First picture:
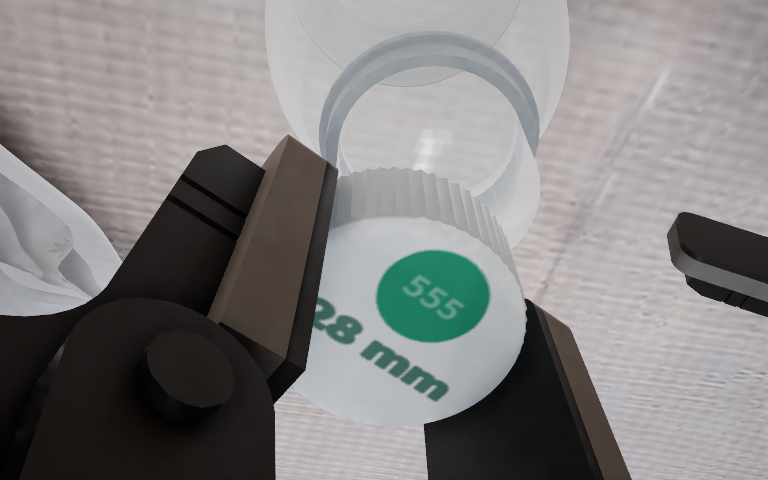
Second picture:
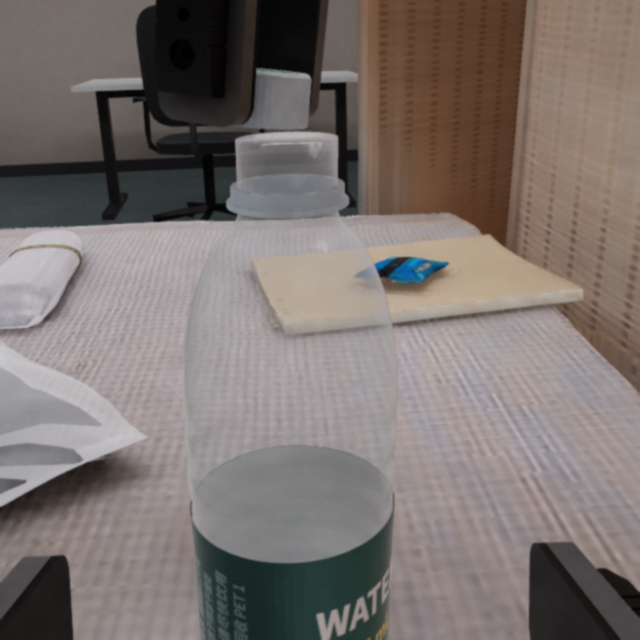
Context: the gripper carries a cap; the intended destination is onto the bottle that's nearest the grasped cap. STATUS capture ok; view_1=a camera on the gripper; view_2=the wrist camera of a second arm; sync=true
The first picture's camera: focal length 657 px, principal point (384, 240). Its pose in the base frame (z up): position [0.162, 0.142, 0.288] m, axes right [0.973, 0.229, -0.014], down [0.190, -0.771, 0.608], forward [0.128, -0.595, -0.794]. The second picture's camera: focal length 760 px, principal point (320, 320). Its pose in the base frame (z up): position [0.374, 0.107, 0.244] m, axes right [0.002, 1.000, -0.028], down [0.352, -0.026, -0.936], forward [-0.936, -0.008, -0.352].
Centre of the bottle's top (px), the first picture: (436, 200)
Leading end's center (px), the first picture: (391, 273)
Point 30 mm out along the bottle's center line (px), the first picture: (452, 386)
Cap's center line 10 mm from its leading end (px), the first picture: (391, 321)
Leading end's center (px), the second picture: (247, 122)
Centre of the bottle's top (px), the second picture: (286, 137)
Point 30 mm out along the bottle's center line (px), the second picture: (281, 9)
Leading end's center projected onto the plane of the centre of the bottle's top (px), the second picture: (248, 137)
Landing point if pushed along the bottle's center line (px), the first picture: (391, 255)

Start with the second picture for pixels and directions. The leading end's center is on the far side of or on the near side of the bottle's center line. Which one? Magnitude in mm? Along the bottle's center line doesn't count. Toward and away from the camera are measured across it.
Far side, 4.1 mm

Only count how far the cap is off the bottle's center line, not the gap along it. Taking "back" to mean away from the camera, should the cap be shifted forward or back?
forward

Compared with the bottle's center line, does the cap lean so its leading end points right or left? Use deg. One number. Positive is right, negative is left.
-7

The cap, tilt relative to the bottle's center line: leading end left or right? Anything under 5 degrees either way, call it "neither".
Left

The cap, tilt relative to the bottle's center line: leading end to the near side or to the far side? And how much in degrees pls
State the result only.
Near side, 1 degree

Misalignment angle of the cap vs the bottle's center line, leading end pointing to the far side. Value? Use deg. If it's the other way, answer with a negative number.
-1
